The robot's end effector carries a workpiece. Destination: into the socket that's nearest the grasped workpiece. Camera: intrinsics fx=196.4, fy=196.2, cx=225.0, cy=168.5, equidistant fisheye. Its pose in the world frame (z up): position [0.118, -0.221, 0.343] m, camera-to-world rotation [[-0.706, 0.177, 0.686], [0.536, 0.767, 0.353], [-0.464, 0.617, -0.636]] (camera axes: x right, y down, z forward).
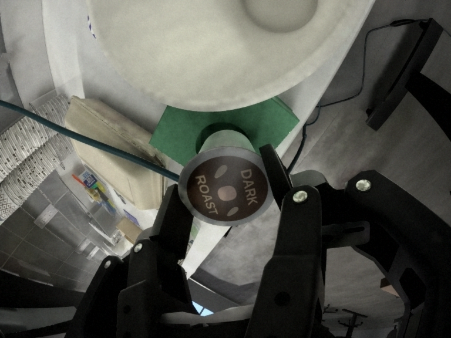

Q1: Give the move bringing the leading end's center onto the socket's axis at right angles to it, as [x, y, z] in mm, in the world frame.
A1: [3.4, -2.2, 1.5]

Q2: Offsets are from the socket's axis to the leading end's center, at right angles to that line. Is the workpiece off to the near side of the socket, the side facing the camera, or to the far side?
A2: near

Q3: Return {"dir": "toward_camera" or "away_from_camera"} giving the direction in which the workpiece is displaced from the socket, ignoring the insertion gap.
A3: {"dir": "toward_camera"}

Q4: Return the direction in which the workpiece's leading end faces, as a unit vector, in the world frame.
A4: [0.49, -0.08, -0.87]

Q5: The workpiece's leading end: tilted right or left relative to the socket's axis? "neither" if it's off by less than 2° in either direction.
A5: left

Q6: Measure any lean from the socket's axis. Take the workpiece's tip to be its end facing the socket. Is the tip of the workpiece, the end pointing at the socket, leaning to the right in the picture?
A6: No

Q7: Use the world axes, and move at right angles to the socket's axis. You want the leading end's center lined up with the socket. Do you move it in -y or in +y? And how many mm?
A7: -y, 2.2 mm

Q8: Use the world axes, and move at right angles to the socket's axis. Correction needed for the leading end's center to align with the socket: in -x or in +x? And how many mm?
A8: +x, 3.4 mm

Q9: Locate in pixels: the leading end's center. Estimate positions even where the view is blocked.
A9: (227, 154)

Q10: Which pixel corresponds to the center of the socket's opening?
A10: (222, 149)

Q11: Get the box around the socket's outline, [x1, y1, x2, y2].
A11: [195, 122, 251, 173]

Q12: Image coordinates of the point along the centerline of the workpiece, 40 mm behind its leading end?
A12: (226, 187)

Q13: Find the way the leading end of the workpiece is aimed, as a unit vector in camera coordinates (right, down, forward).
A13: [0.01, -0.51, 0.86]

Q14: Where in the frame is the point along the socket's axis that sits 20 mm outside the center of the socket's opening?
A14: (218, 161)

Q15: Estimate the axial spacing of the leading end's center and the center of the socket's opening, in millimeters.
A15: 8.3 mm

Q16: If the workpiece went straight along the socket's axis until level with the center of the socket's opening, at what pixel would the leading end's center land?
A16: (228, 149)
